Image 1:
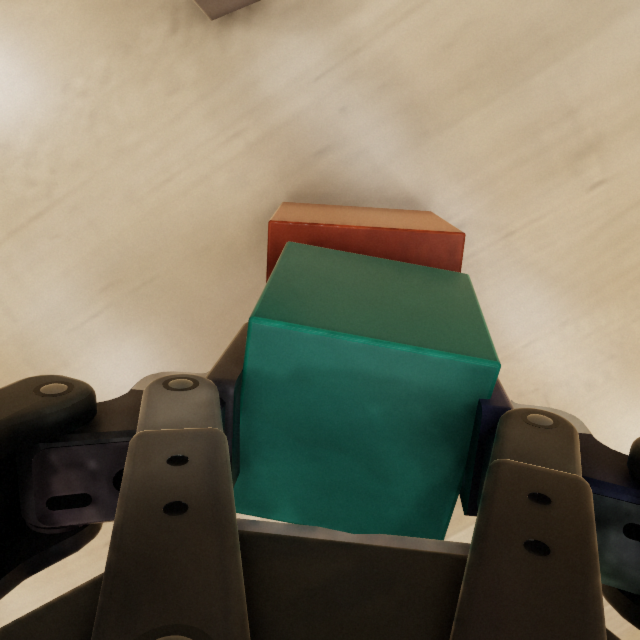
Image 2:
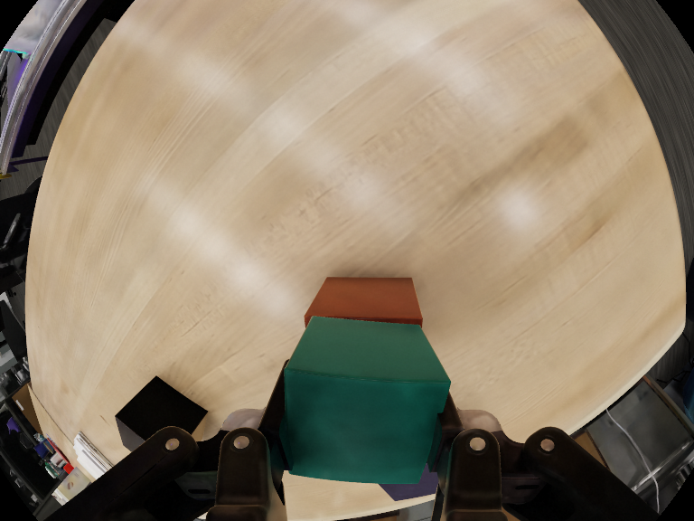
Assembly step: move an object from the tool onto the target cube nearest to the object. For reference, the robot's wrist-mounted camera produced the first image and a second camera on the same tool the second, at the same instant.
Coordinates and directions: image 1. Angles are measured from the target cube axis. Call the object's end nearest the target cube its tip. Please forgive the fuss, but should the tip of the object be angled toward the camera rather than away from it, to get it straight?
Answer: No
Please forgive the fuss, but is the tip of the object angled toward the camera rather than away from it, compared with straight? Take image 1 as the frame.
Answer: Yes
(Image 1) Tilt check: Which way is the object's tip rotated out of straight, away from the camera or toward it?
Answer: The tip is rotated 7° toward the camera.
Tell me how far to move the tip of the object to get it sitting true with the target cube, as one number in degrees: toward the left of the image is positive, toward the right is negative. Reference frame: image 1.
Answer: 7°
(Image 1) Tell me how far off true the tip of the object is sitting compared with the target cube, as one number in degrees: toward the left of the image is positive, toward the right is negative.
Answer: -7°
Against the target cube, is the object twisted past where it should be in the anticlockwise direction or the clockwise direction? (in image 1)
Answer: clockwise
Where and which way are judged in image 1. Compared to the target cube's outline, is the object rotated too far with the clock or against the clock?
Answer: with
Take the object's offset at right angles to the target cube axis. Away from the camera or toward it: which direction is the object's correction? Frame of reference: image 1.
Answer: Toward the camera.
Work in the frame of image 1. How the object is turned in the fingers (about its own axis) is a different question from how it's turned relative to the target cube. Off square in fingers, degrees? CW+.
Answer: +6°
